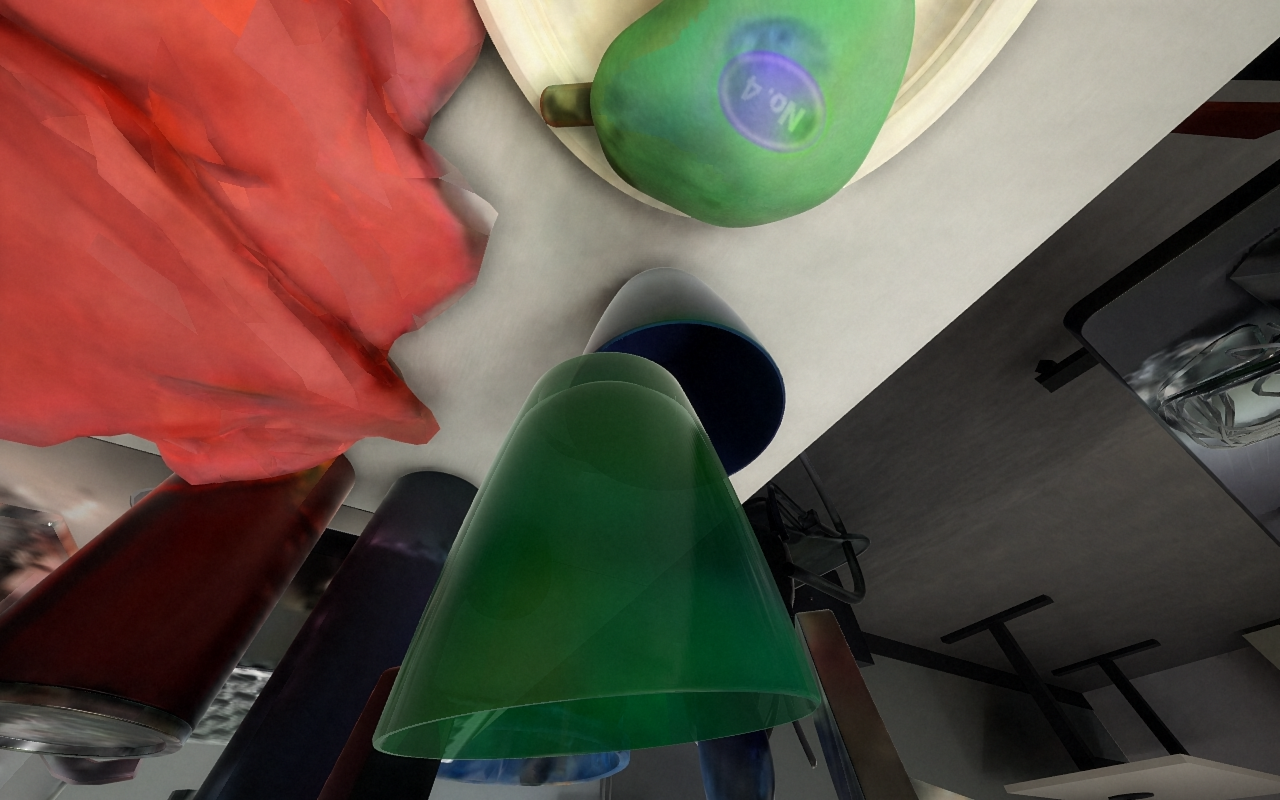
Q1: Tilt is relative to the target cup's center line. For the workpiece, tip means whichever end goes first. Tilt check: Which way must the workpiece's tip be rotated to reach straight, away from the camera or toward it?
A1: The tip must be rotated 7° away from the camera.
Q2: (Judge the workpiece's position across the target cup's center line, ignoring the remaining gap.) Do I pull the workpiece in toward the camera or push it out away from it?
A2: Push it out away from the camera, 11.1 mm.
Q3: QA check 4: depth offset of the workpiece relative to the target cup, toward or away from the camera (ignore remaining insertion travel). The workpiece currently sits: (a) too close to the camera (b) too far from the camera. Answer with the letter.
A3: a
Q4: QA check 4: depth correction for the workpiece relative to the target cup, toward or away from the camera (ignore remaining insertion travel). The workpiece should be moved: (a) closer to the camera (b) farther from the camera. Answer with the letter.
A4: b
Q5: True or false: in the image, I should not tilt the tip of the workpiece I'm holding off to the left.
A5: True
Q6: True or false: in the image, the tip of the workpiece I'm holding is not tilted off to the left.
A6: False
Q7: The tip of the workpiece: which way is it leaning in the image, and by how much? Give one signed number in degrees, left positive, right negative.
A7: 3°
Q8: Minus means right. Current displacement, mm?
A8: 22.9 mm
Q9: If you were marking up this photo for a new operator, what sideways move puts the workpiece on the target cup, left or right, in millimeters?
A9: Right, 22.9 mm
